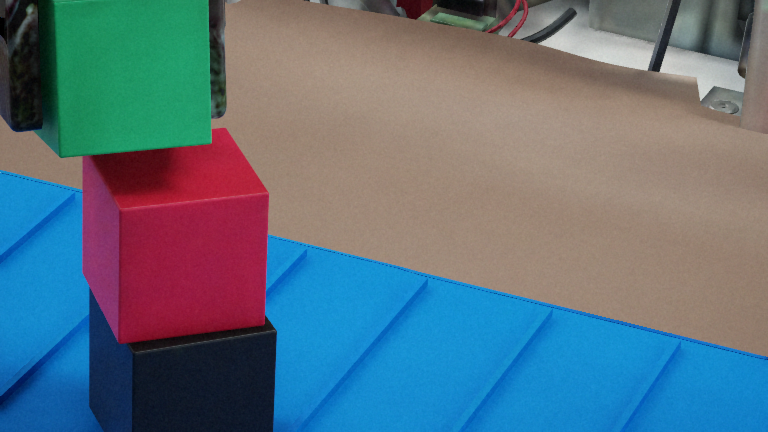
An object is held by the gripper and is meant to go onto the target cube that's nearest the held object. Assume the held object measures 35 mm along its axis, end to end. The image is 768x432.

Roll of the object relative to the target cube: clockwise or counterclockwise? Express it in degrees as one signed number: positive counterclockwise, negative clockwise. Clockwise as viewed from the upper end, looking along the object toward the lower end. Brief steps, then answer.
Across its lower end, its midline runs from [41, 140] to [190, 127]
Matched to the target cube, that would run from [41, 140] to [190, 127]
So it's rolled about 0°
=> 0
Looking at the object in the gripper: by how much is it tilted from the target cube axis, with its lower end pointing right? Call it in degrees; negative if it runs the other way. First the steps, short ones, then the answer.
Lower end at [116, 133]
30 mm back along its center line: [112, 5]
If it were straight, that would be at [117, 13]
The difference has a component of 5.6 px left
At about 4.46 px/mm, that's 5.6 / 4.46 = 1.3 mm
Its upper end leans asin(1.3 / 30) = 2° that way, so its lower end points right
=> 2
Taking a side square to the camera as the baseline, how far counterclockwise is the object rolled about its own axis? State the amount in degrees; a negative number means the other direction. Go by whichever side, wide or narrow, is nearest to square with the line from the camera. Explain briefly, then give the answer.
Across its lower end, its midline runs from [41, 140] to [190, 127]
Square to the camera, that would run from [39, 136] to [193, 131]
So it's rolled about 14° counterclockwise
=> 14
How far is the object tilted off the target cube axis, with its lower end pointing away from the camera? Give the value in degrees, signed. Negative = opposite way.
-12
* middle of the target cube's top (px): [174, 166]
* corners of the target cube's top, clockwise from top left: [81, 141], [226, 126], [270, 192], [119, 209]
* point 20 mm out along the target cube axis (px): [176, 88]
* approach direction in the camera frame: [-0.05, 0.89, 0.46]
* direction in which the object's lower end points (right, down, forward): [0.01, 0.96, 0.27]
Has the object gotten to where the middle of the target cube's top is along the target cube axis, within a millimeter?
no
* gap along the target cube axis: 8.8 mm
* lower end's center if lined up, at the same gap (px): [175, 132]
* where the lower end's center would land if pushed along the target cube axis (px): [116, 168]
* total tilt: 12 degrees
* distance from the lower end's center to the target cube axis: 13.4 mm
